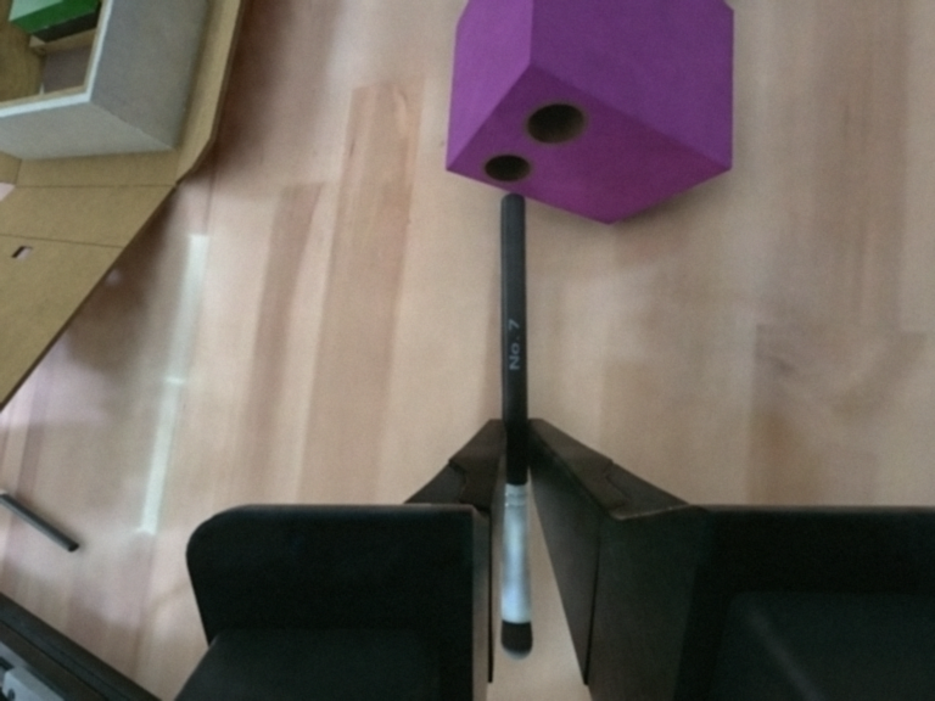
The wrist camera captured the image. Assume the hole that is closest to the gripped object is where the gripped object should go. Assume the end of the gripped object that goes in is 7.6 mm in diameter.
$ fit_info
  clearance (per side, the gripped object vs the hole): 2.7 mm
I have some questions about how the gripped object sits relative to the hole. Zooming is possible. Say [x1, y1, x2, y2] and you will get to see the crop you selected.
[380, 90, 610, 320]
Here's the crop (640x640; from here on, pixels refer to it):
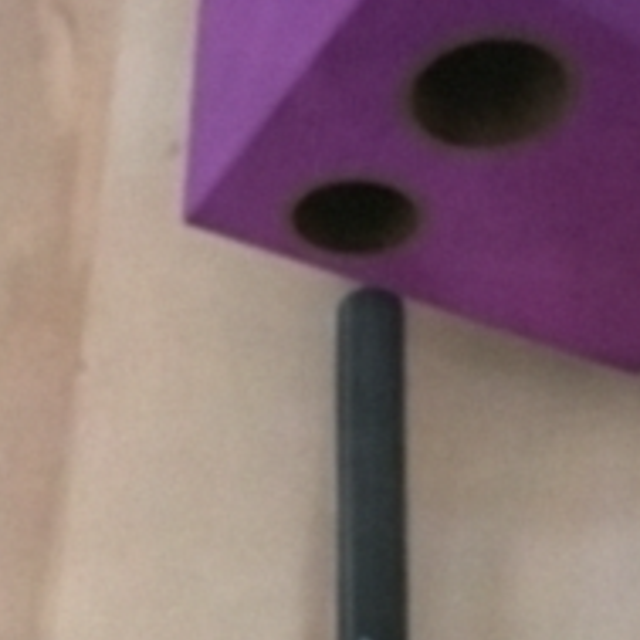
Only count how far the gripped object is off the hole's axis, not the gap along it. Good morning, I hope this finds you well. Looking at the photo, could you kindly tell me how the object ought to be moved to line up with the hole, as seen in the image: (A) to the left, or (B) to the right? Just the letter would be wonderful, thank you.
A
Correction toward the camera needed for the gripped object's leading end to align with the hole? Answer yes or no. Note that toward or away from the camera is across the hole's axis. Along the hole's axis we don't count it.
no
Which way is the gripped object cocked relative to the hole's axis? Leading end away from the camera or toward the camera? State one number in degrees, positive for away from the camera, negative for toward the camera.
-9
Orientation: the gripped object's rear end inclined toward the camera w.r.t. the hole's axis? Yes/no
no
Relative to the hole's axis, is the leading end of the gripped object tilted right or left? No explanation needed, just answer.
left
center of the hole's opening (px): [355, 220]
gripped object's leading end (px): [369, 288]
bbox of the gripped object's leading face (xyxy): [335, 275, 404, 300]
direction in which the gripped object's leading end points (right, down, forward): [-0.02, -1.00, -0.07]
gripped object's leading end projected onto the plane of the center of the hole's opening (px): [374, 202]
